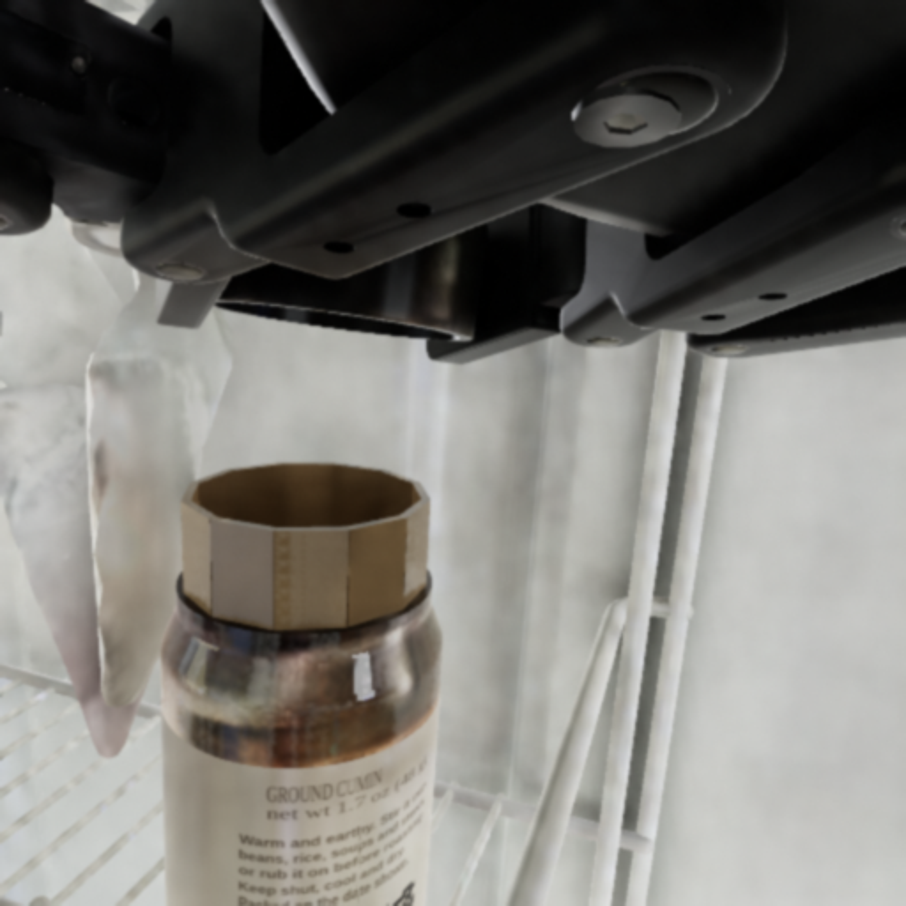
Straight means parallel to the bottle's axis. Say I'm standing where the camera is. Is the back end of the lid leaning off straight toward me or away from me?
Away
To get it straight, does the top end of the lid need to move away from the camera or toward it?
Toward
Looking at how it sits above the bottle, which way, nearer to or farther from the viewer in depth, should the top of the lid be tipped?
Toward the viewer
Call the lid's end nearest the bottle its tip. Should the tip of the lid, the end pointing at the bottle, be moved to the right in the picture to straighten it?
Yes
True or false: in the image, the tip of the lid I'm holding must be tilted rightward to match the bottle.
True
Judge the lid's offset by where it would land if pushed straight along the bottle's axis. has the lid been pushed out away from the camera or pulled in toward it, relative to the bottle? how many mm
pushed out away from the camera, 9 mm
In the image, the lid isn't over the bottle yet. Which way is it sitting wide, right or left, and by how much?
Right, 4 mm
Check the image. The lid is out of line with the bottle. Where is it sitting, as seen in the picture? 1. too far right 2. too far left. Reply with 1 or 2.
1
